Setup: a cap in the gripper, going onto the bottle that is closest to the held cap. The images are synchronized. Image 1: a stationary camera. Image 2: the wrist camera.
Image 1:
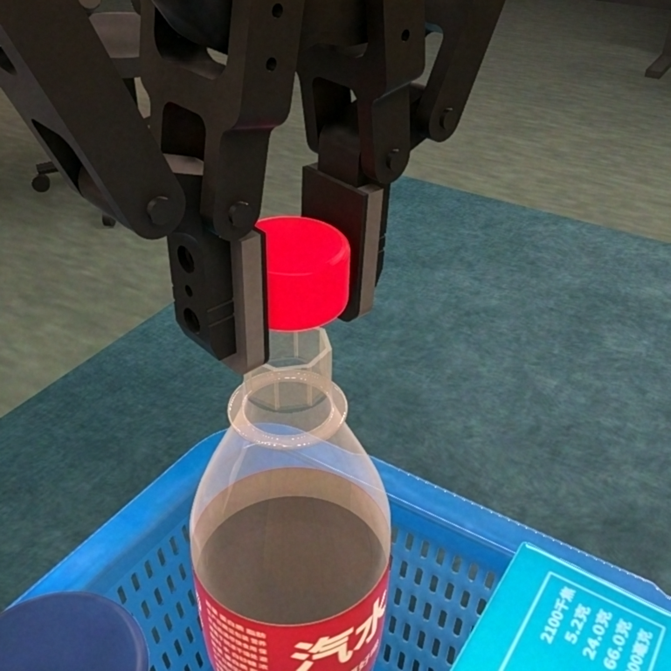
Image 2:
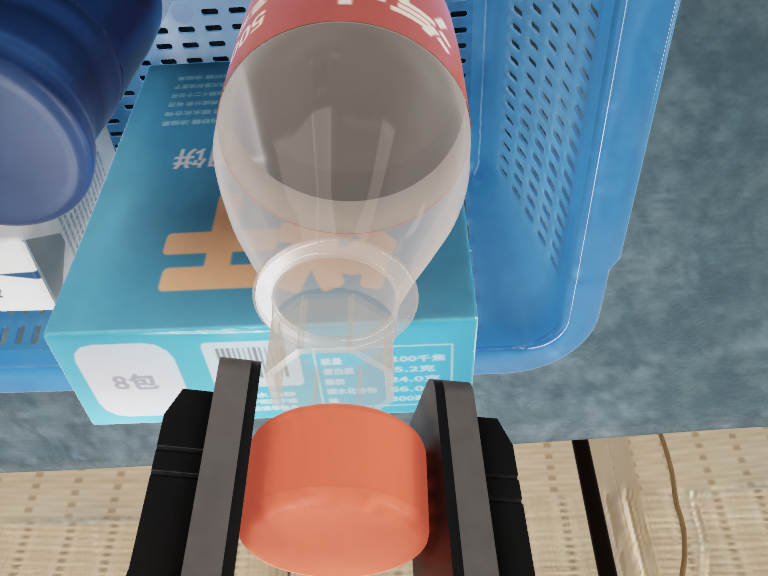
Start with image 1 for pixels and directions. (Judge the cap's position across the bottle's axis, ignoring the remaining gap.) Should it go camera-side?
Yes.

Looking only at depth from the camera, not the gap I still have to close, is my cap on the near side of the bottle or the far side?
It's on the far side.

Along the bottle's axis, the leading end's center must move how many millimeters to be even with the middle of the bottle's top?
12.4 mm

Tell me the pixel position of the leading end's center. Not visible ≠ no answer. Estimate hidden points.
(289, 300)

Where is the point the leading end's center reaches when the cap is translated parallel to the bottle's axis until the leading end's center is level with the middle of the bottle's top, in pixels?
(290, 340)

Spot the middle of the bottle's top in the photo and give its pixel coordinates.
(286, 343)

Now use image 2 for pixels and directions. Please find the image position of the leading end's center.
(338, 448)

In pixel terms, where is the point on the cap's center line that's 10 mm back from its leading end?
(335, 503)

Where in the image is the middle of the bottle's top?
(330, 388)

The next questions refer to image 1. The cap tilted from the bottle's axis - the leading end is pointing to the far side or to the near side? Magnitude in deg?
1 deg to the far side

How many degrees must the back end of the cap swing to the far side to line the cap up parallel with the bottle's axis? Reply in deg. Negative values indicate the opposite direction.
1

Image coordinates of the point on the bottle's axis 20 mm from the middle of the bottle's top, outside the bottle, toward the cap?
(284, 277)

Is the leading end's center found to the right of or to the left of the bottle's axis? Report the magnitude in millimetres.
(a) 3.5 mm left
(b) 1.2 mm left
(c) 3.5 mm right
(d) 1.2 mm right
d

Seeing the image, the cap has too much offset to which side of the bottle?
The right

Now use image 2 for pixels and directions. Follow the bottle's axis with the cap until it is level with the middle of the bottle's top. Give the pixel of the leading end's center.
(340, 388)

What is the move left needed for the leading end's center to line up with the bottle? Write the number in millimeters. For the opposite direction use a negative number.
1.9

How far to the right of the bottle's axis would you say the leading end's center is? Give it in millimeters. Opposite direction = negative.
1.9
